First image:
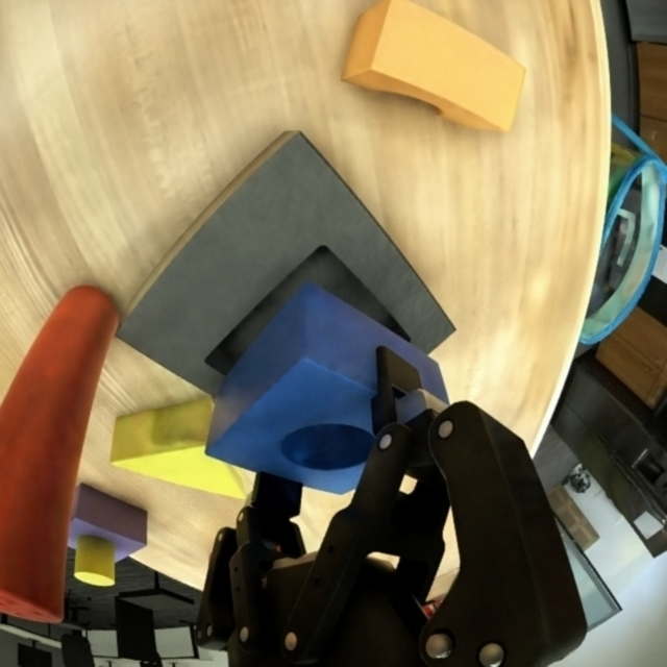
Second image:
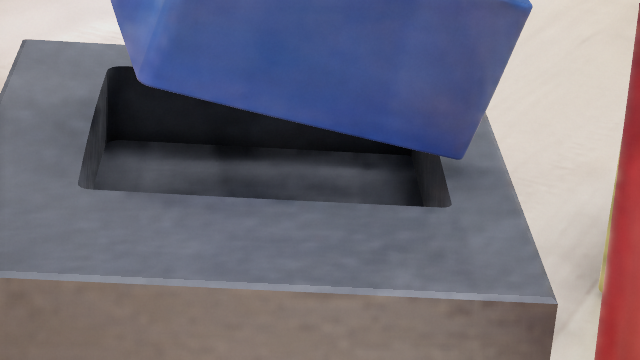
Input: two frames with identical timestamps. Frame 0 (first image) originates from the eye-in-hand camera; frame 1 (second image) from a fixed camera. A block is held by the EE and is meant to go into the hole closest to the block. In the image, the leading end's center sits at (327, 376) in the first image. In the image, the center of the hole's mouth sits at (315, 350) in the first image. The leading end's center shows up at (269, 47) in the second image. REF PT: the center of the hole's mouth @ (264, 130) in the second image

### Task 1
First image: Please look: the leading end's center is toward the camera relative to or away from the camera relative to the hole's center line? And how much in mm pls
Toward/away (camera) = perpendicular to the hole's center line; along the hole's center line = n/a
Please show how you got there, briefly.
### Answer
The first image: leading end at (327, 376), hole at (315, 350)
The second image: leading end at (269, 47), hole at (264, 130)
Let g be the gap along the axis, d the offset away from the first image's camera, and s the offset to the right in the first image
s ≈ 0.2 mm
In the first image it looks 13.0 mm out along the axis: 0.63 g + 0.78 d = 13.0
In the second image it looks 18.8 mm out along the axis: 0.93 g + 0.33 d + 0.13 s = 18.8
Solving: g = 20.0 mm, d = 0.5 mm
Answer: Away, 0.5 mm
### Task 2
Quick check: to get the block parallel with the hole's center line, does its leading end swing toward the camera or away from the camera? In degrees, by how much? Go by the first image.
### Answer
Away, 4°
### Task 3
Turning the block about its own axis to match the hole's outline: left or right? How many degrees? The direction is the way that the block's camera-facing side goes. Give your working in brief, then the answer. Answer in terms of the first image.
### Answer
Across its leading end, its midline runs from (254, 340) to (386, 404)
Matched to the hole, that would run from (266, 328) to (373, 411)
So it's rolled about 13° left
Answer: Right, 13°
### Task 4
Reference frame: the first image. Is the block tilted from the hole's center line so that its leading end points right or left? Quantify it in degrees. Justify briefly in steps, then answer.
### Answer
Leading end at (327, 376)
30 mm back along its center line: (328, 433)
If it were straight, that would be at (348, 424)
The difference has a component of 21.6 px left
At about 2.52 px/mm, that's 21.6 / 2.52 = 8.6 mm
Its back end leans asin(8.6 / 30) = 17° that way, so its leading end points right
Answer: Right, 17°
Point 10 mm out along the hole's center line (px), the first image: (320, 362)
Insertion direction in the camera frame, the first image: [-0.29, -0.54, 0.79]
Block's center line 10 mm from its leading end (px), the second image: (285, 8)
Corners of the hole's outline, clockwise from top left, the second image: (106, 65), (419, 82), (454, 208), (74, 189)
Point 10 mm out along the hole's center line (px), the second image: (267, 89)
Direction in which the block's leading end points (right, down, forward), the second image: [-0.36, 0.84, 0.40]
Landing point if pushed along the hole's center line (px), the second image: (264, 129)
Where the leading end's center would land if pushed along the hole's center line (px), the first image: (316, 351)
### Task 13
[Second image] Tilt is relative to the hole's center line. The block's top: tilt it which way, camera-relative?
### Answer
Away from the camera.
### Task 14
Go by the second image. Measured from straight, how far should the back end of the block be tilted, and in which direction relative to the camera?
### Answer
3°, away from the camera
